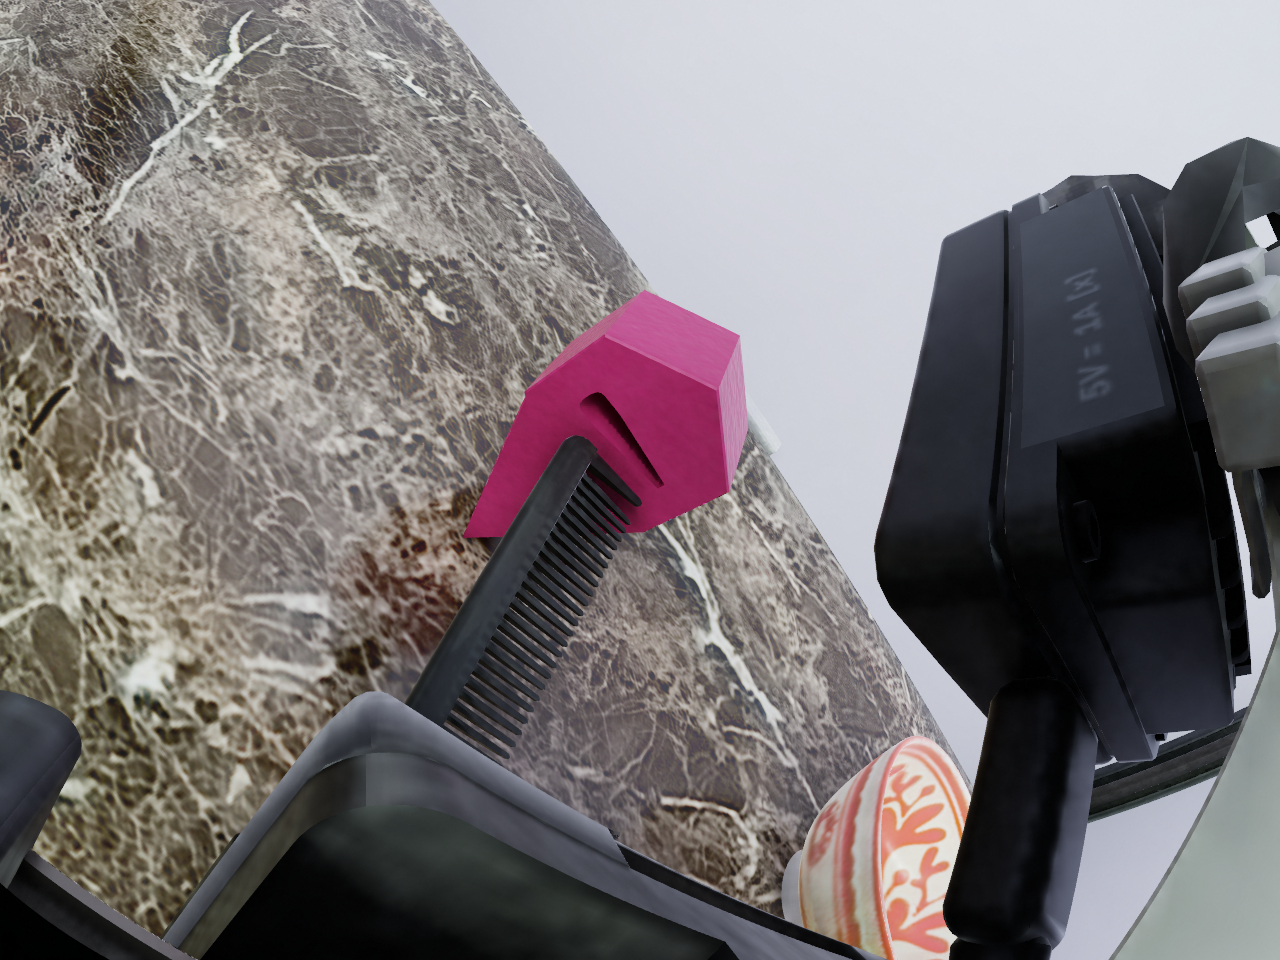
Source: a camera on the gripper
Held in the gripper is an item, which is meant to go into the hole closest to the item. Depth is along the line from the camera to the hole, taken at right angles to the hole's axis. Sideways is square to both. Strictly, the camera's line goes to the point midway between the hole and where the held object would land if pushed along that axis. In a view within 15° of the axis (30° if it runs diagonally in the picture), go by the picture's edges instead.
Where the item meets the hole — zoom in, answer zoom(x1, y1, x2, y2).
zoom(270, 270, 870, 870)
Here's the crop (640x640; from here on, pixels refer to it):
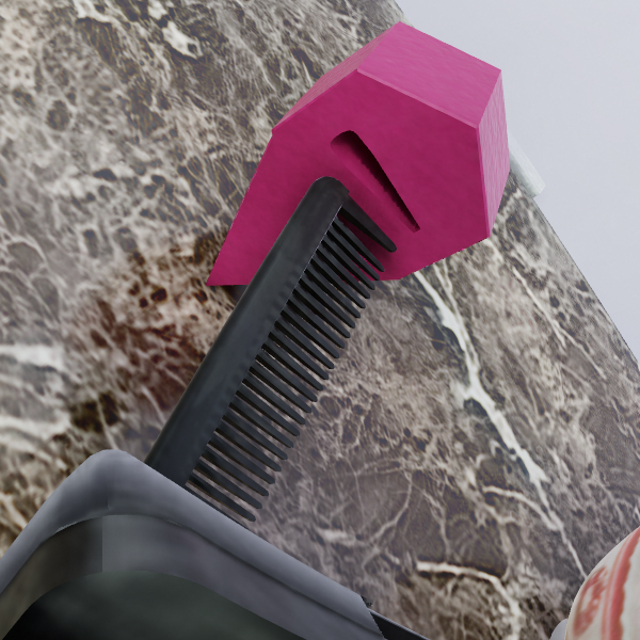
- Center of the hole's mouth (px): (378, 184)
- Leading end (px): (360, 210)
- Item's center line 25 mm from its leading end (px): (314, 297)
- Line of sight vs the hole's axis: 36°
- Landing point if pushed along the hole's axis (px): (369, 196)

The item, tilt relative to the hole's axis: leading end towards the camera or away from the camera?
Towards

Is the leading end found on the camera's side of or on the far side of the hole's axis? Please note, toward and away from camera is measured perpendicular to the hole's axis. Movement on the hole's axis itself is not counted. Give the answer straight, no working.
Far side

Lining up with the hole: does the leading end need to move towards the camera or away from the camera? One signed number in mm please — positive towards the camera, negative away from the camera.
4.3
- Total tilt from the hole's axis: 13°
